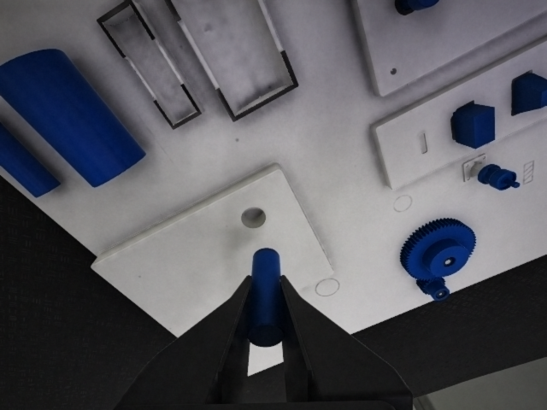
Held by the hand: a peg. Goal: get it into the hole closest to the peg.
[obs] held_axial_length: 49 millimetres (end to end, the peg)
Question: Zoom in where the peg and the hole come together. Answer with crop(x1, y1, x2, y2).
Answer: crop(150, 170, 370, 390)
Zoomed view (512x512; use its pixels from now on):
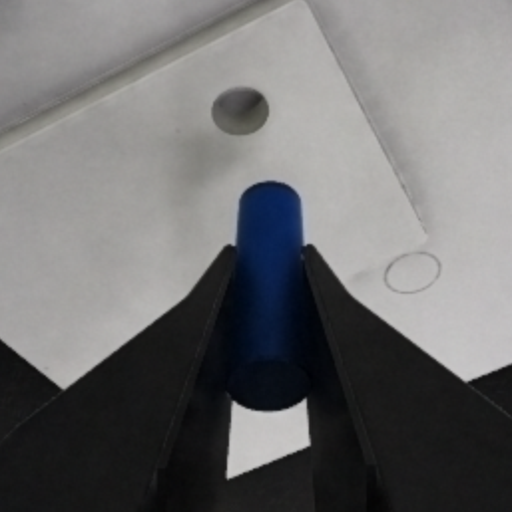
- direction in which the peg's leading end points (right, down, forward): [-0.03, -0.48, 0.88]
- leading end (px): [270, 204]

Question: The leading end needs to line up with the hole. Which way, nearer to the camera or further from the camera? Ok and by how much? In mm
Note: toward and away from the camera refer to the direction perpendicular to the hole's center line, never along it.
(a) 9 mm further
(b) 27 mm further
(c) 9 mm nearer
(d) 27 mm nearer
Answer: c

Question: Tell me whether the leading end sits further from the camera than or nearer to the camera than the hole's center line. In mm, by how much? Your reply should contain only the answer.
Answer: further, 9 mm
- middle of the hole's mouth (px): [240, 112]
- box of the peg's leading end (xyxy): [238, 179, 301, 228]

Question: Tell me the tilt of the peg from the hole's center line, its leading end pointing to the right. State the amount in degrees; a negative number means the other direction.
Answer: +5
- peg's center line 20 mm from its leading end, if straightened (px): [278, 263]
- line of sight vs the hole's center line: 32°
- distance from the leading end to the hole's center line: 10 mm
